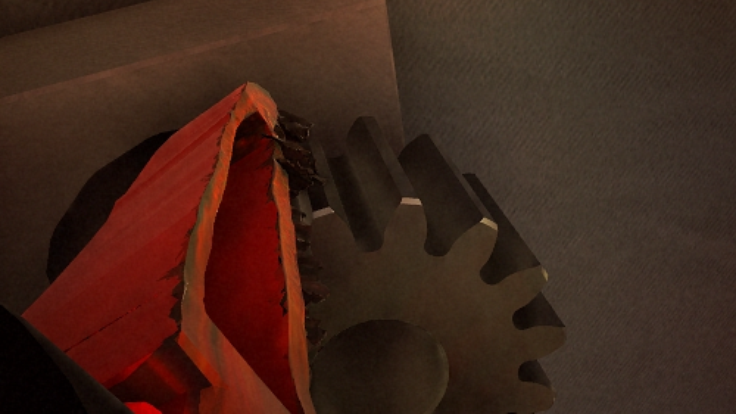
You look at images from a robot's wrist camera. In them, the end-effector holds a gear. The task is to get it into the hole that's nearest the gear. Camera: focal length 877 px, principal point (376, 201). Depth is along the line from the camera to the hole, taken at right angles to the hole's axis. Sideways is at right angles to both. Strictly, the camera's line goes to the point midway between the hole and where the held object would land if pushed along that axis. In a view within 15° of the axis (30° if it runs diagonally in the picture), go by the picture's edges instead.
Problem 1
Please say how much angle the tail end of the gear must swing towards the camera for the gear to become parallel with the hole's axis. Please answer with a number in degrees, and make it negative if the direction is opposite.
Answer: -6

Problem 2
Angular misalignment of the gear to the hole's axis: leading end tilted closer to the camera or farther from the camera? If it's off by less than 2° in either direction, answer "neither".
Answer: Farther

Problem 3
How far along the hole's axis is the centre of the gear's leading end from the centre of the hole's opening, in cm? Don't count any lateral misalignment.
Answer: 1.04 cm

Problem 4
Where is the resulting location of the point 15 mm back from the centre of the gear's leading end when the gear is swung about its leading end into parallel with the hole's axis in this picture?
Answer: (387, 327)

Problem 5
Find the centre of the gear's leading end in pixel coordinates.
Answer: (342, 267)

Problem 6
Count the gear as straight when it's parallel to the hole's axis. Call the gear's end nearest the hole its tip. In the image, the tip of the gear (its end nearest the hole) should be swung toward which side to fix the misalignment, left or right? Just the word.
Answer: left

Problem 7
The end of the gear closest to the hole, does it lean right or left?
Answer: It leans right.

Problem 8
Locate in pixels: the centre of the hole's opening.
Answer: (213, 272)

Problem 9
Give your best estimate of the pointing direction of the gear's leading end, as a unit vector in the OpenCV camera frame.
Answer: [-0.18, -0.41, 0.89]

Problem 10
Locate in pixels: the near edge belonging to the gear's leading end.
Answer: (270, 132)

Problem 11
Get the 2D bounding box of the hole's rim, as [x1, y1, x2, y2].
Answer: [44, 121, 360, 403]

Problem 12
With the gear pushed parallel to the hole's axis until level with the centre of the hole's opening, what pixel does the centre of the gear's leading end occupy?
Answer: (316, 232)
